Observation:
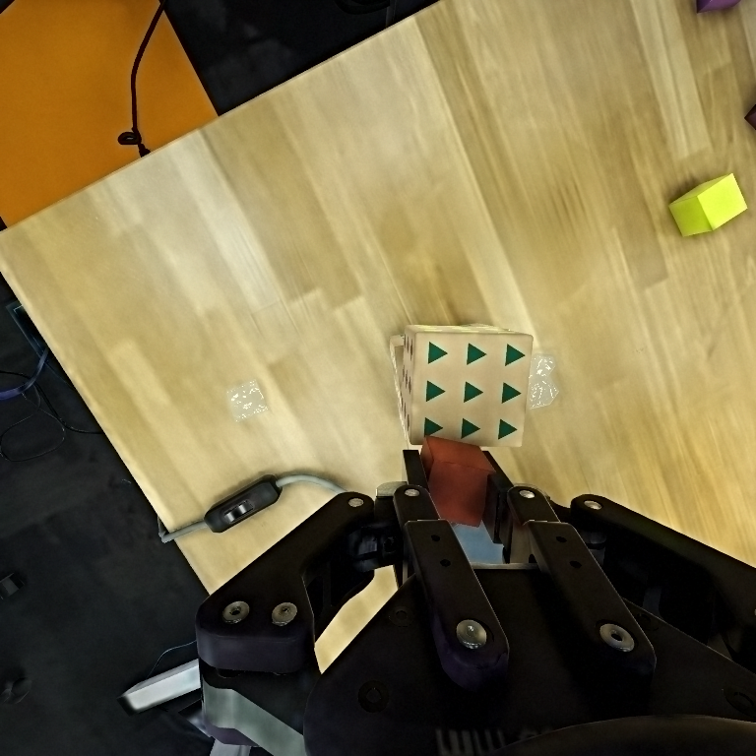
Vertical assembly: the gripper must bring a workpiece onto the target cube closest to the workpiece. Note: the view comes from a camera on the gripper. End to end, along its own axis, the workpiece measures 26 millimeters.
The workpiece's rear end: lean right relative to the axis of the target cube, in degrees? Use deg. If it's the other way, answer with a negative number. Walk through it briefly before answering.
Leading end at x=445, y=464
20 mm back along its center line: x=453, y=487
If it were straight, that would be at x=454, y=485
The difference has a component of 0.8 px left
At about 2.46 px/mm, that's 0.8 / 2.46 = 0.3 mm
Its rear end leans asin(0.3 / 20) = 1° that way, so its leading end points right
Answer: -1
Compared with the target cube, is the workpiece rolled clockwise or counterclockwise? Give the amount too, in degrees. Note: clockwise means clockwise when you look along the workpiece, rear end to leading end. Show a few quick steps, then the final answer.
Across its leading end, its midline runs from x=418, y=459 to x=471, y=470
Matched to the target cube, that would run from x=417, y=464 to x=472, y=465
So it's rolled about 11° clockwise
Answer: clockwise, 11°
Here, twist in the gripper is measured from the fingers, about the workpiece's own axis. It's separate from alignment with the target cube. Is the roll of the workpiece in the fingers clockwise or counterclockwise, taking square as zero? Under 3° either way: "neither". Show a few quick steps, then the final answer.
Across its leading end, its midline runs from x=418, y=459 to x=471, y=470
Square in the fingers, that would run from x=417, y=464 to x=472, y=465
So it's rolled about 12° clockwise
Answer: clockwise
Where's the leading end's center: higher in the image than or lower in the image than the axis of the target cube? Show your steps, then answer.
Leading end at x=445, y=464, target cube at x=470, y=392
Gap along the axis ≈ 6.8 mm
Pushed straight on, it lands at x=442, y=458
Its miss has a component of 66.3 px down in the image
Scale that way ≈ 2.05 px/mm
Offset = 66.3 / 2.05 = 32.3 mm
Answer: lower
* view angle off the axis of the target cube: 20°
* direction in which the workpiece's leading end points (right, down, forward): [0.00, -0.23, 0.97]
